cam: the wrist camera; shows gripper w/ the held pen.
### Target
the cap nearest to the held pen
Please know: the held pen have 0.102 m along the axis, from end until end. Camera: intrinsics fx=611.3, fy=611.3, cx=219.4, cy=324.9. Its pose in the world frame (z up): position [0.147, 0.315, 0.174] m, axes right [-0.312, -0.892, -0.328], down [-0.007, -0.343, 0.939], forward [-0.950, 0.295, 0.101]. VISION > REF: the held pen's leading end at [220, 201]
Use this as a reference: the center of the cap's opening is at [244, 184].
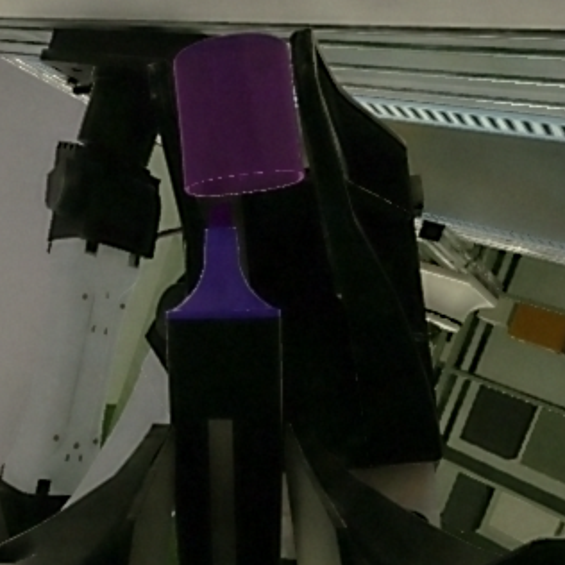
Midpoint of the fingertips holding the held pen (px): [226, 415]
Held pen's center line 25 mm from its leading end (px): [223, 306]
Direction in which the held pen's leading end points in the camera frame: [-0.02, -1.00, -0.04]
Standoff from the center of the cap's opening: 1.3 mm
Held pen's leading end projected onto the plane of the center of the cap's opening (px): [220, 195]
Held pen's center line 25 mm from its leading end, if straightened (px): [231, 305]
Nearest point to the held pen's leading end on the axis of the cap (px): [245, 189]
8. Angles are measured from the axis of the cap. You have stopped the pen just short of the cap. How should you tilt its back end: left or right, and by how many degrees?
Right, 5°
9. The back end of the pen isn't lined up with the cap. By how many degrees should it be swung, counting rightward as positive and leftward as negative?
+5°
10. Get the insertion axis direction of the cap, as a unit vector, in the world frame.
[0.00, 0.45, -0.90]
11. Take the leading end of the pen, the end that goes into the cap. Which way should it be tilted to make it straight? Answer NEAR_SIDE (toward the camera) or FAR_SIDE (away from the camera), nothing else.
FAR_SIDE
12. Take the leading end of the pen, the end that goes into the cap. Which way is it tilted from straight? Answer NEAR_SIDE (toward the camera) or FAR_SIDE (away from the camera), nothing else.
NEAR_SIDE
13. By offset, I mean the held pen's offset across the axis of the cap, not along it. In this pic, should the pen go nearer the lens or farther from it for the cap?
Nearer
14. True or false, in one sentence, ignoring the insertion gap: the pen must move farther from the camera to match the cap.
False, it must not move farther from the camera.
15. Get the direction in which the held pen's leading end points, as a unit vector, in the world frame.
[0.05, 0.35, -0.93]
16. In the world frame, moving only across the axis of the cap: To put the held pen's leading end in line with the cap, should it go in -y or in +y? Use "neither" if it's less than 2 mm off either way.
-y
